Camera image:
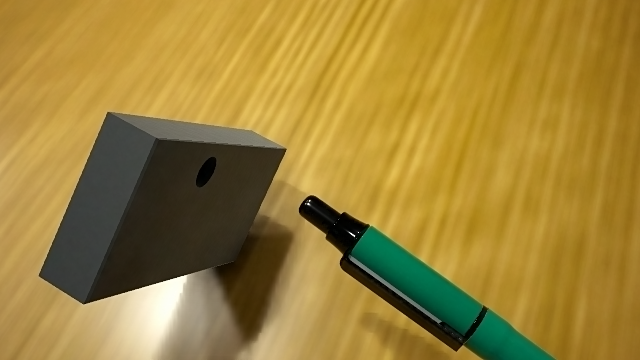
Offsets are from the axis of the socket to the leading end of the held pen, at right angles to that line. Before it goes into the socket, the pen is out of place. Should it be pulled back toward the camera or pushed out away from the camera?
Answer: Pushed out
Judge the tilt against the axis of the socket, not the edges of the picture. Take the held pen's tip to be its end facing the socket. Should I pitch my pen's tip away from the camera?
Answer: Yes.
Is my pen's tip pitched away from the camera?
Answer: No.
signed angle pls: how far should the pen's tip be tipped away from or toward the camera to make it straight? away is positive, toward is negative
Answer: +7°
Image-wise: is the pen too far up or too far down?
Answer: Too far up
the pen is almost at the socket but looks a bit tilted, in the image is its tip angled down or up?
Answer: its tip is angled up.
